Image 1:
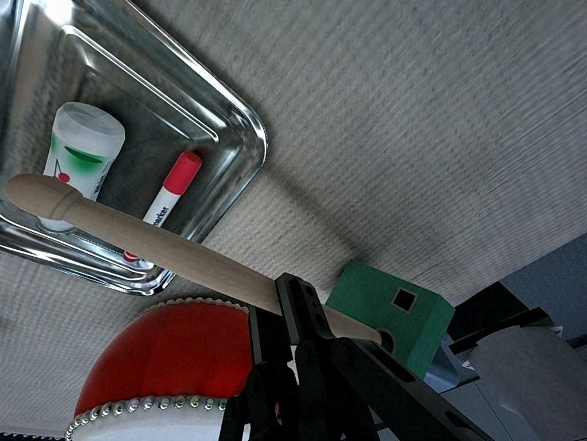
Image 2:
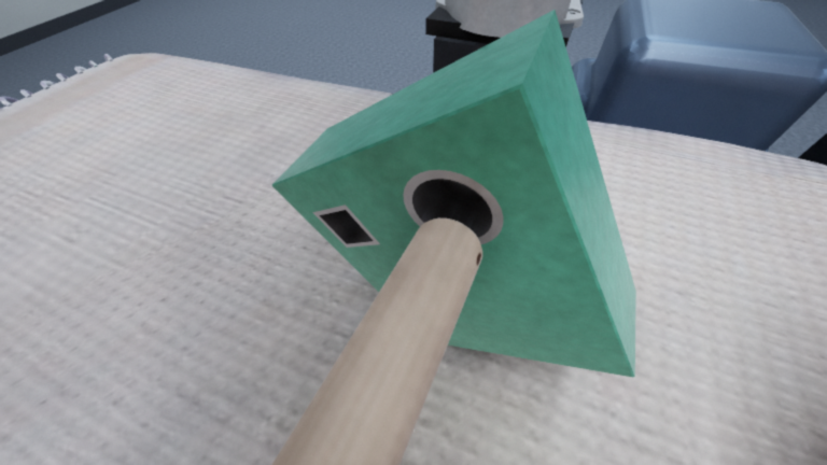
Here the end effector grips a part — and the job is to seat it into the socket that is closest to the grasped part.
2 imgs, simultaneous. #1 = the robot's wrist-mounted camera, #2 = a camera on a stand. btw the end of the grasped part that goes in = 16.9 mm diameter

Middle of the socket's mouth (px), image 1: (381, 343)
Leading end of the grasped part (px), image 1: (373, 340)
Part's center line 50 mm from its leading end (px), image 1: (341, 326)
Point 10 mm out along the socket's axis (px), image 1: (375, 340)
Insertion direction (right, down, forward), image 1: [0.72, 0.55, 0.43]
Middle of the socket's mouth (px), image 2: (450, 211)
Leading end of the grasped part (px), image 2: (451, 240)
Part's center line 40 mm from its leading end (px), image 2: (370, 400)
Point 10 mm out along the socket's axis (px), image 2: (436, 240)
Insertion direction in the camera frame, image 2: [0.40, -0.73, 0.55]
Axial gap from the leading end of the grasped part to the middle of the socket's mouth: 7.3 mm
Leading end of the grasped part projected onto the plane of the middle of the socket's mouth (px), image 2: (460, 219)
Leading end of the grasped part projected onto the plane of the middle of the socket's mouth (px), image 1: (377, 342)

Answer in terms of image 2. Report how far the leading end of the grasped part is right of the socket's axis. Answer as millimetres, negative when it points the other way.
3.2

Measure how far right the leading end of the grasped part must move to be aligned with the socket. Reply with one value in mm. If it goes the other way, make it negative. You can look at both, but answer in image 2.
-3.2

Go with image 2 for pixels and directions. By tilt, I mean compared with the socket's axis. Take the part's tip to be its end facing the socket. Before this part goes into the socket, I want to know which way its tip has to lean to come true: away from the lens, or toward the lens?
Toward the lens

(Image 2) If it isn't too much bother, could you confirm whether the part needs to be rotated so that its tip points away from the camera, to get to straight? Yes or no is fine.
No

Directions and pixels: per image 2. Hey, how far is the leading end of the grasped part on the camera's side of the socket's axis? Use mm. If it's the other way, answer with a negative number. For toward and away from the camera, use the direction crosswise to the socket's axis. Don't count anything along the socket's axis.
-1.3

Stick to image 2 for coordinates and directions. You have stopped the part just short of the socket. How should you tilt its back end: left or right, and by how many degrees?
Right, 2.3°

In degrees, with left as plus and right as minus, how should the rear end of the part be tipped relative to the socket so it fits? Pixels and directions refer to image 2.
-2.3°
